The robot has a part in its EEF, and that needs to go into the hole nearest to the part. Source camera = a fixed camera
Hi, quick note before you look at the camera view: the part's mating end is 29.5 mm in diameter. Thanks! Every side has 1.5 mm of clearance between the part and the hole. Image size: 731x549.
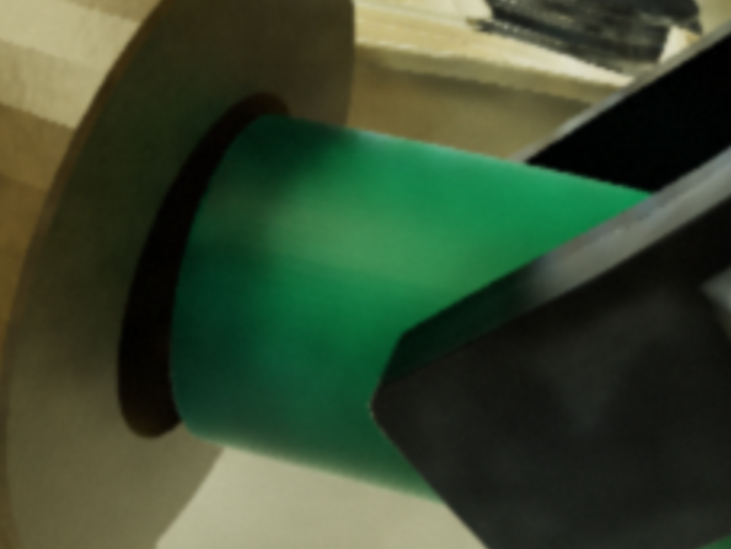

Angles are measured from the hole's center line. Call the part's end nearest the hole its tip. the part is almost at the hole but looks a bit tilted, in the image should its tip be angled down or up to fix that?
its tip should be angled up.
